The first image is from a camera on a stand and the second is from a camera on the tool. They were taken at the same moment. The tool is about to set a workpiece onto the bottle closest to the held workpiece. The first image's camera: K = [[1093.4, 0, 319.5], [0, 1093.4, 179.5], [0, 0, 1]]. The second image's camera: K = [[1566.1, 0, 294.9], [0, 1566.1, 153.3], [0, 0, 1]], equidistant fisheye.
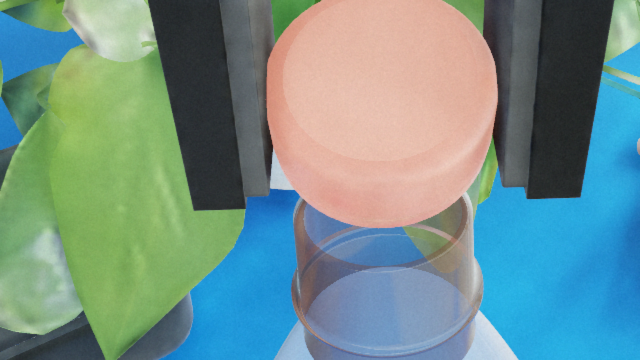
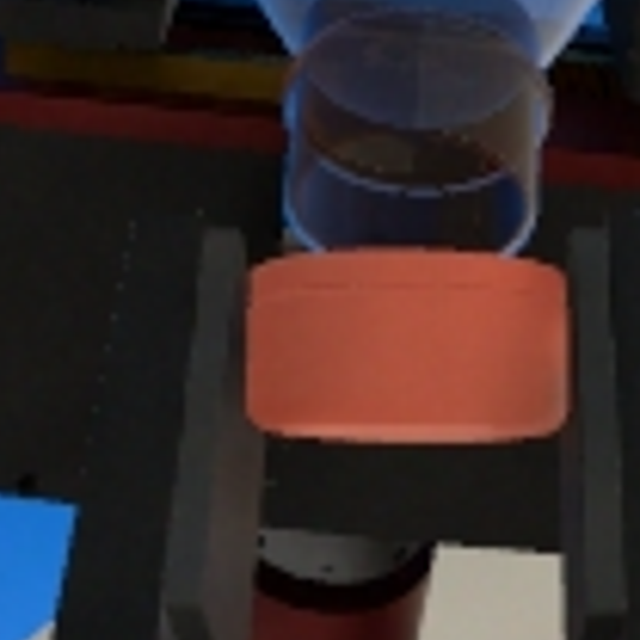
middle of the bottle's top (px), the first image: [382, 212]
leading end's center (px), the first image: [381, 131]
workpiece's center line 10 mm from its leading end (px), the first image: [380, 94]
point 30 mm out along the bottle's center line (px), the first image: [372, 25]
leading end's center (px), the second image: [408, 274]
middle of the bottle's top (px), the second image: [410, 210]
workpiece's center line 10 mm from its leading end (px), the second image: [407, 380]
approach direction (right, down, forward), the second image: [0.09, -0.77, 0.63]
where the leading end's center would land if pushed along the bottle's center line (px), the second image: [413, 183]
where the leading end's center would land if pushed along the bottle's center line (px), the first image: [384, 193]

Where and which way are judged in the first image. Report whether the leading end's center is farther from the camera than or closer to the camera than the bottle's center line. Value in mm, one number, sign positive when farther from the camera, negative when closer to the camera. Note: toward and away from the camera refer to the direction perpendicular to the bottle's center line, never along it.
+4.3

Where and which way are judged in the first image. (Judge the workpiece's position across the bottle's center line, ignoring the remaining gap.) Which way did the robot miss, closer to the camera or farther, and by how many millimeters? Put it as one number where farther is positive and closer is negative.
+4.3 mm

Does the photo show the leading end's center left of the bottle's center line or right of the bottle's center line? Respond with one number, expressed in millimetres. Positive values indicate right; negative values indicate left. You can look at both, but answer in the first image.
+0.4

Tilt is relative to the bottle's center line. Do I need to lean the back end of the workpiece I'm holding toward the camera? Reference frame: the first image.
No.

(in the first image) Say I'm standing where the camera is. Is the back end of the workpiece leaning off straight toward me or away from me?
Toward

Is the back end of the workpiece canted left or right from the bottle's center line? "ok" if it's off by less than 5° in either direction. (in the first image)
ok
